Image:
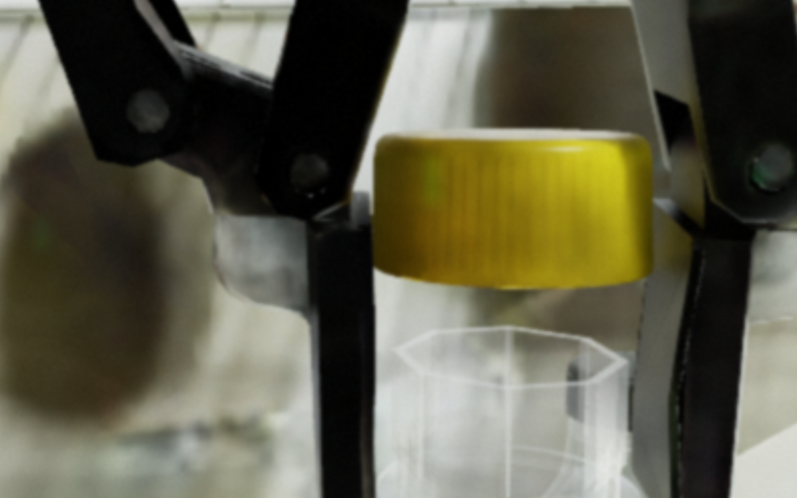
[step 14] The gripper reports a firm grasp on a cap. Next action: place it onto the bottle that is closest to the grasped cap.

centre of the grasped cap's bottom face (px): (509,267)
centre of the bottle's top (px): (508,354)
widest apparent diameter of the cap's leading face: 281 px
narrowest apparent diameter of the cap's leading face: 40 px
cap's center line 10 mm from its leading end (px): (509,188)
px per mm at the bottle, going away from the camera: 2.1
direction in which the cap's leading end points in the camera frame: [0.00, 1.00, 0.03]
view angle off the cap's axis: 82°
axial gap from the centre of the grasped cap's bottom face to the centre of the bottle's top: 11.1 mm
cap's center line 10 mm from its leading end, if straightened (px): (511,188)
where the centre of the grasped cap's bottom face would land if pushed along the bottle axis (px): (508,352)
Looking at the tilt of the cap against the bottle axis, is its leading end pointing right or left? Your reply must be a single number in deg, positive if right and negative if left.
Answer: 1
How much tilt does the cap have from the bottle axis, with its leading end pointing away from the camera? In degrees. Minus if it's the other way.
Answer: -3
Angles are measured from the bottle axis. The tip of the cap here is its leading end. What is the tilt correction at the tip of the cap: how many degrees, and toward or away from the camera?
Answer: 3° away from the camera
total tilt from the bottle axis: 3°
